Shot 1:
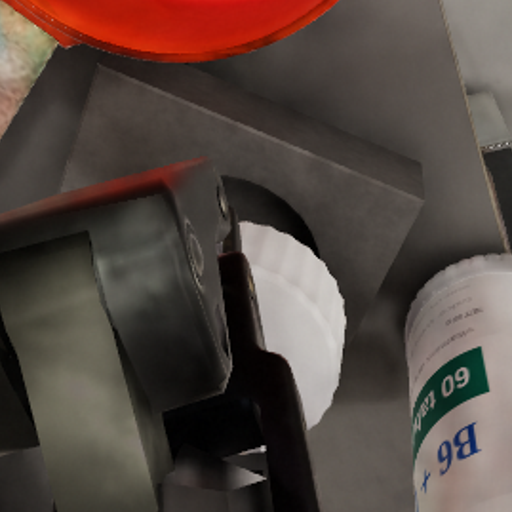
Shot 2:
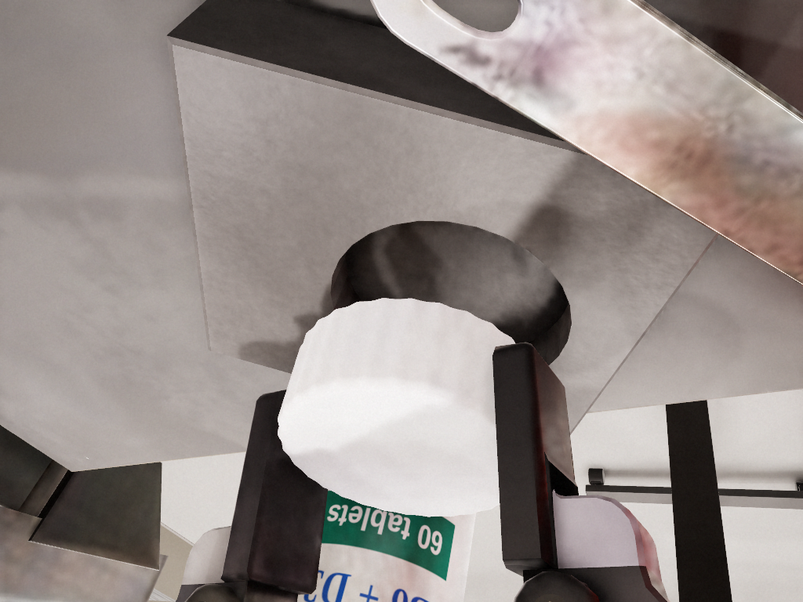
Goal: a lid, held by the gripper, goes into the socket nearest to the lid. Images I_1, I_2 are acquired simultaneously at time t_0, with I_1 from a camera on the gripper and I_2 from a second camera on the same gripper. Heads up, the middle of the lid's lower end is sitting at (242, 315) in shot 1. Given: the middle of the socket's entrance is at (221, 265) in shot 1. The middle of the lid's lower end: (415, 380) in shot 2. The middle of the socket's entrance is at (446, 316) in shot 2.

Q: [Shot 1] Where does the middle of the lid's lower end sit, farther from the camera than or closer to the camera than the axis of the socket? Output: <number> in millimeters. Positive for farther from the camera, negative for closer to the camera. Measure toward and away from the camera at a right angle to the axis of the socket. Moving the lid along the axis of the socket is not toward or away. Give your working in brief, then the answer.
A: Shot 1: leading end at (242, 315), socket at (221, 265)
Shot 2: leading end at (415, 380), socket at (446, 316)
Let g be the gap along the axis, d the offset away from shot 1's camera, and s the offset to the right in shot 1
s ≈ 9.0 mm
In shot 1 it looks 9.3 mm out along the axis: 0.57 g + 0.82 d - 0.03 s = 9.3
In shot 2 it looks 15.0 mm out along the axis: 0.75 g + 0.01 d + 0.66 s = 15.0
Solving: g = 12.0 mm, d = 3.3 mm
Final answer: +3.3
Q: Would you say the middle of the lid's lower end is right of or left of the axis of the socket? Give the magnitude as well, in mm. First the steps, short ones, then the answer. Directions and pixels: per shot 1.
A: Leading end at (242, 315), socket at (221, 265)
Gap along the axis ≈ 12.0 mm
Pushed straight in, it lands at (250, 287)
Its miss has a component of 34.4 px right
Scale that way ≈ 3.8 px/mm
Offset = 34.4 / 3.8 = 9.1 mm
Final answer: Right, 9.1 mm
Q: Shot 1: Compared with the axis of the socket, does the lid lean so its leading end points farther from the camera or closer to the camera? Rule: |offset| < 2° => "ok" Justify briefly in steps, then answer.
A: Leading end at (242, 315)
10 mm back along its center line: (234, 339)
If it were straight, that would be at (234, 341)
The difference has a component of 2.0 px closer to the camera
At about 3.49 px/mm, that's 2.0 / 3.49 = 0.6 mm
Its back end leans asin(0.6 / 10) = 3° that way, so its leading end points farther from the camera
Final answer: Farther
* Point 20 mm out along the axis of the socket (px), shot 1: (203, 311)
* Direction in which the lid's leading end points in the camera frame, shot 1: [0.12, -0.26, 0.96]
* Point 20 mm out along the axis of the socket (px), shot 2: (429, 390)
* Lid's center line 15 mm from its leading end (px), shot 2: (404, 441)
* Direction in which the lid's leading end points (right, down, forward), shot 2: [0.16, -0.72, 0.68]
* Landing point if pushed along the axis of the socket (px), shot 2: (426, 338)
